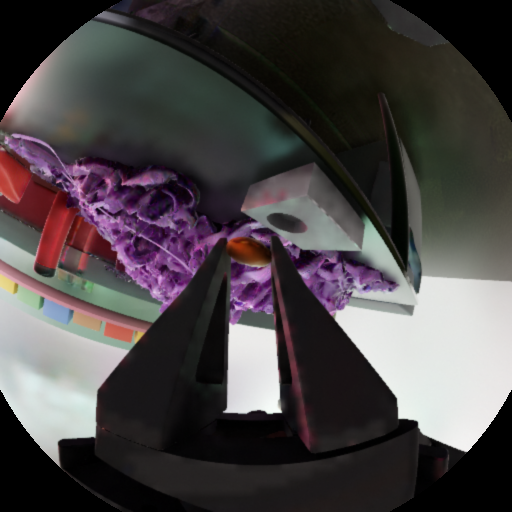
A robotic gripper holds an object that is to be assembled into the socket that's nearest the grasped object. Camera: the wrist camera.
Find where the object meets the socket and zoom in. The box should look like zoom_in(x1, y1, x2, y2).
zoom_in(170, 90, 350, 270)
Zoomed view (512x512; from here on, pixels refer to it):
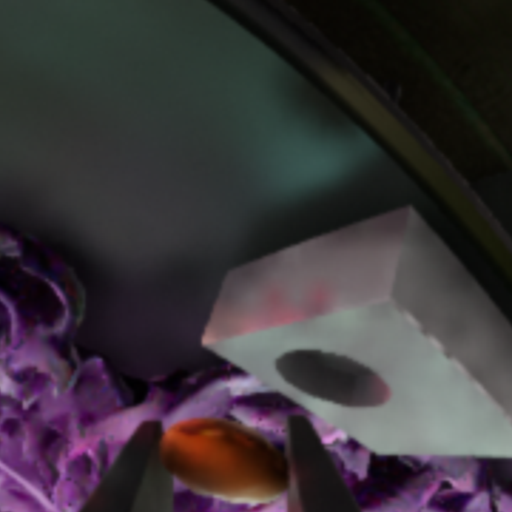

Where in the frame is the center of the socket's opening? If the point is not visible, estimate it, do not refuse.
(333, 381)

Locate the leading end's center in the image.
(236, 423)

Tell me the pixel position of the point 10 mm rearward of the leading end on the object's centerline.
(219, 483)

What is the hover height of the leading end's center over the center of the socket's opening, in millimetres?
16.9

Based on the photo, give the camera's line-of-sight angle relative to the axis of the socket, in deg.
68

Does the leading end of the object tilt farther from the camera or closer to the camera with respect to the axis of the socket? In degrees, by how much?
1° farther

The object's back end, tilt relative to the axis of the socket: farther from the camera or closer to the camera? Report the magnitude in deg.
1° closer

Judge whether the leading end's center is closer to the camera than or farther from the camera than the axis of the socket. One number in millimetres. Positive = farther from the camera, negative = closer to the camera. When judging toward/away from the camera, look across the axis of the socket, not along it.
-12.5
